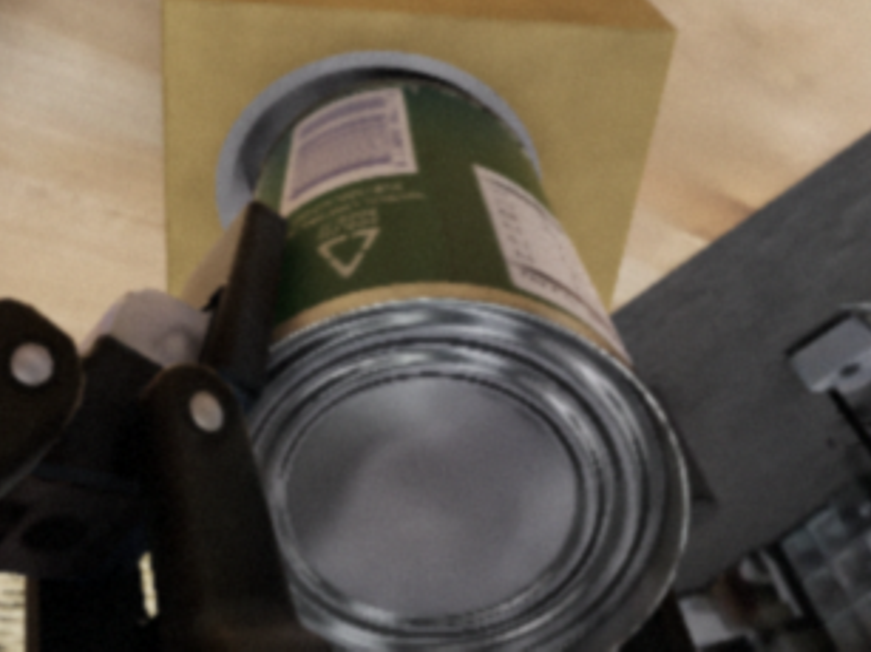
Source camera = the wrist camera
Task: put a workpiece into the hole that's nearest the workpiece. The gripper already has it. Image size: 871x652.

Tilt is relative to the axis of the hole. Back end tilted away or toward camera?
toward

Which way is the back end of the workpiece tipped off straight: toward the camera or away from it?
The back end is tipped toward the camera.

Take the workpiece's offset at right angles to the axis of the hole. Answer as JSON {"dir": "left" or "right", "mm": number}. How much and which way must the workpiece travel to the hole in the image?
{"dir": "left", "mm": 4}

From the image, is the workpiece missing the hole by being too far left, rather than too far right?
No
